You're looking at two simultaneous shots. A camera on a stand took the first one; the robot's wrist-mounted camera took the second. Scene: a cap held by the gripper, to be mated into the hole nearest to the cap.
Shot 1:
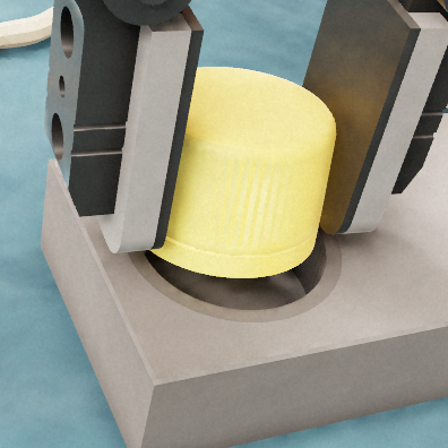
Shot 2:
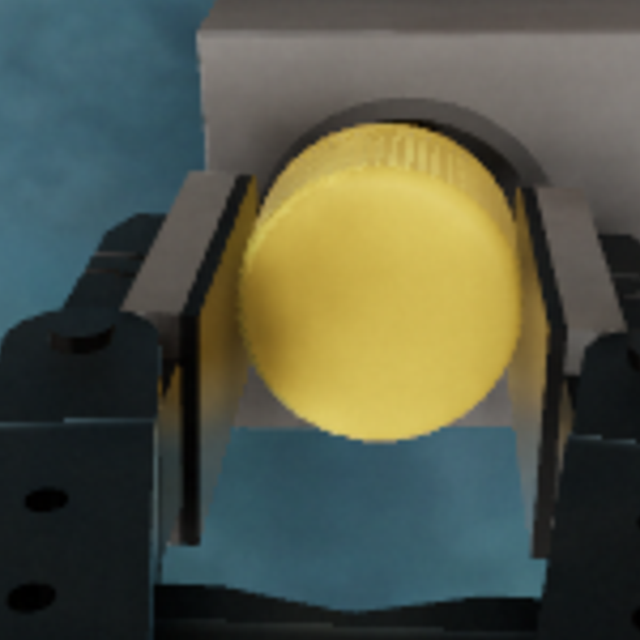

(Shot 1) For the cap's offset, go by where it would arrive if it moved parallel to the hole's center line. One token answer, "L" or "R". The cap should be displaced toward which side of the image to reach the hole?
R
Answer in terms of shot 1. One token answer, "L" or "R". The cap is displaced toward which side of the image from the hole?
L
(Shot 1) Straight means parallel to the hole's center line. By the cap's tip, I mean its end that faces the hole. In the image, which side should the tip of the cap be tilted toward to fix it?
Left
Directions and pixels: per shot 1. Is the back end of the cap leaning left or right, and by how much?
Left, 3.9°
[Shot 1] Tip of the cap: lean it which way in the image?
Left
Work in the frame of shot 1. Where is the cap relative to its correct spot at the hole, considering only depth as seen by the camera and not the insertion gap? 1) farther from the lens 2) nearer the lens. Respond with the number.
2
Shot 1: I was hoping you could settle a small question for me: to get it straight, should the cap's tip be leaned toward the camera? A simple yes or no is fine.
No
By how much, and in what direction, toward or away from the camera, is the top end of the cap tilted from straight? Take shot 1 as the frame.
9.3° away from the camera
